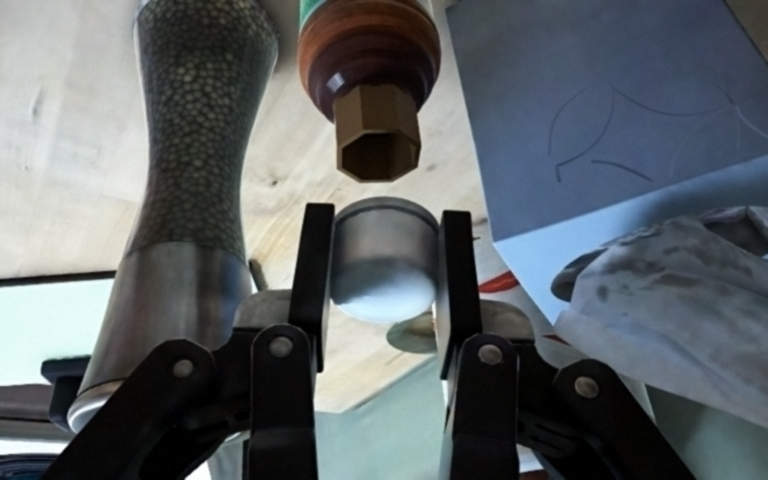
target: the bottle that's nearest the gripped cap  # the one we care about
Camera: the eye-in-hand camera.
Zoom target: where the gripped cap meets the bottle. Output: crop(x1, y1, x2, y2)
crop(250, 70, 520, 340)
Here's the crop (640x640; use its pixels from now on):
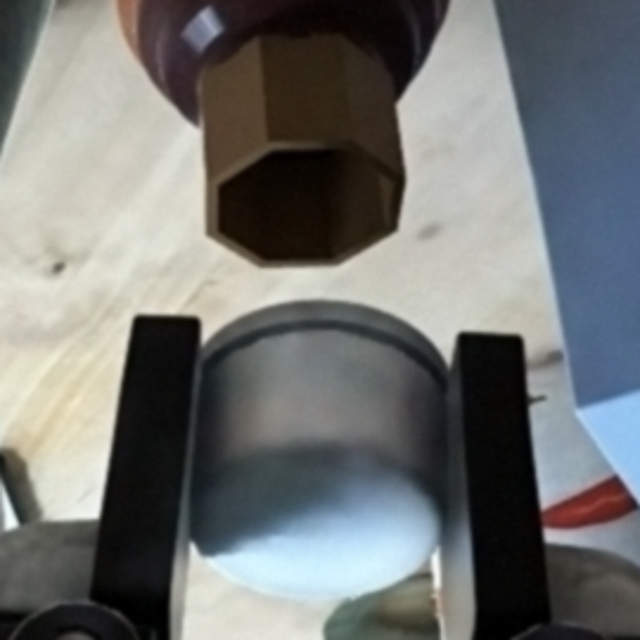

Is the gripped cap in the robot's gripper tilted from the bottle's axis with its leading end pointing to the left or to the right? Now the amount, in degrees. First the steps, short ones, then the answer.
Leading end at [319, 392]
10 mm back along its center line: [318, 461]
If it were straight, that would be at [326, 469]
The difference has a component of 7.8 px to the left
At about 9.17 px/mm, that's 7.8 / 9.17 = 0.9 mm
Its tail end leans asin(0.9 / 10) = 5° that way, so its leading end points to the right
So: 5° right

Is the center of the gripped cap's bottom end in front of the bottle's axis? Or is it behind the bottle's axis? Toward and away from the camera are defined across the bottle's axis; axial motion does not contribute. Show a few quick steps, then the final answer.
Leading end at [319, 392], bottle at [304, 207]
Gap along the axis ≈ 21.3 mm
Pushed straight on, it lands at [305, 243]
Its miss has a component of 35.4 px away from the viewer
Scale that way ≈ 5.27 px/mm
Offset = 35.4 / 5.27 = 6.7 mm
So: behind

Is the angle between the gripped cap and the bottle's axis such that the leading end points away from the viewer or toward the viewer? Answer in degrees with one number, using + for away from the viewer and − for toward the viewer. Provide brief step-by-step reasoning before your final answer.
Leading end at [319, 392]
10 mm back along its center line: [318, 461]
If it were straight, that would be at [326, 469]
The difference has a component of 7.9 px toward the viewer
At about 4.5 px/mm, that's 7.9 / 4.5 = 1.8 mm
Its tail end leans asin(1.8 / 10) = 10° that way, so its leading end points away from the viewer
So: 10

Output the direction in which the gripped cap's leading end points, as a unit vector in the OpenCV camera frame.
[0.02, -0.75, 0.66]

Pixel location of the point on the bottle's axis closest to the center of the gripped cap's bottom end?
[318, 360]
